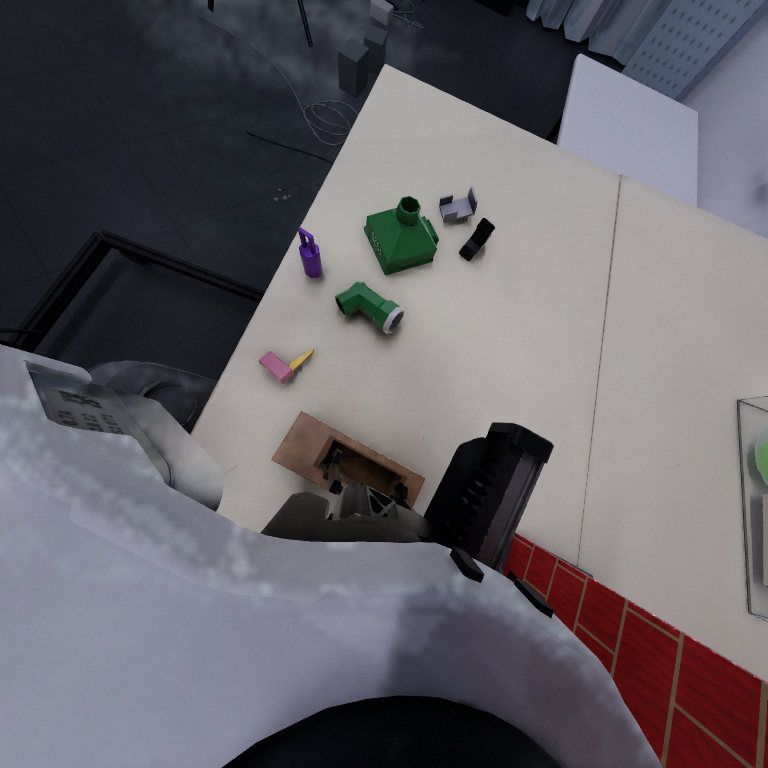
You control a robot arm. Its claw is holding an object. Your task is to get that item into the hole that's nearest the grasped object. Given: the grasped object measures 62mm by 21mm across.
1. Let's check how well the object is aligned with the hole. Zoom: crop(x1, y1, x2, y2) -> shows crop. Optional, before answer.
crop(270, 380, 450, 560)
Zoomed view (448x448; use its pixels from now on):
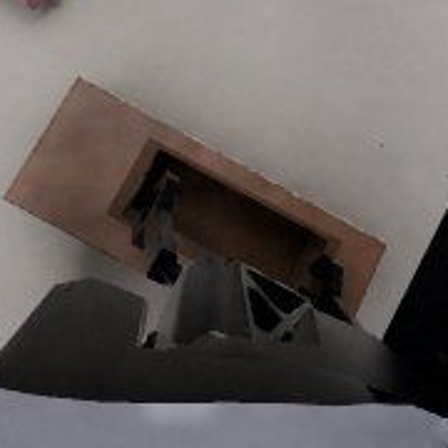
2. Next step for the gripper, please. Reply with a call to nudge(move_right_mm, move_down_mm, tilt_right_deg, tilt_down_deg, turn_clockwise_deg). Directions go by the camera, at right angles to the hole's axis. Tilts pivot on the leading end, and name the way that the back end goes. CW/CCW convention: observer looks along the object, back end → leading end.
nudge(-2.0, -3.0, -6, -8, 0)
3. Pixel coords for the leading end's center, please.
(234, 240)
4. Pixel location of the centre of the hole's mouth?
(226, 228)
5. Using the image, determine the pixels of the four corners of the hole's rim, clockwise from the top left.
(158, 148), (328, 240), (296, 309), (120, 215)
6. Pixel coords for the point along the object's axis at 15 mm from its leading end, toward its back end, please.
(242, 257)
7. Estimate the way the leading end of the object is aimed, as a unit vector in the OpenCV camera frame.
[-0.24, 0.05, 0.97]
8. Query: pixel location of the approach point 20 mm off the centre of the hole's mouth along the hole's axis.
(230, 238)
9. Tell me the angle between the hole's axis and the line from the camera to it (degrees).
9
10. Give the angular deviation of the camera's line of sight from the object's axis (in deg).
20
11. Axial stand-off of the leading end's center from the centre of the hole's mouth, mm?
Can't tell exactly from nearly end-on: probably 3 to 25 mm. A look from the side would help.
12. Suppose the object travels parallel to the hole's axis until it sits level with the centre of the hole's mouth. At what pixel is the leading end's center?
(232, 237)
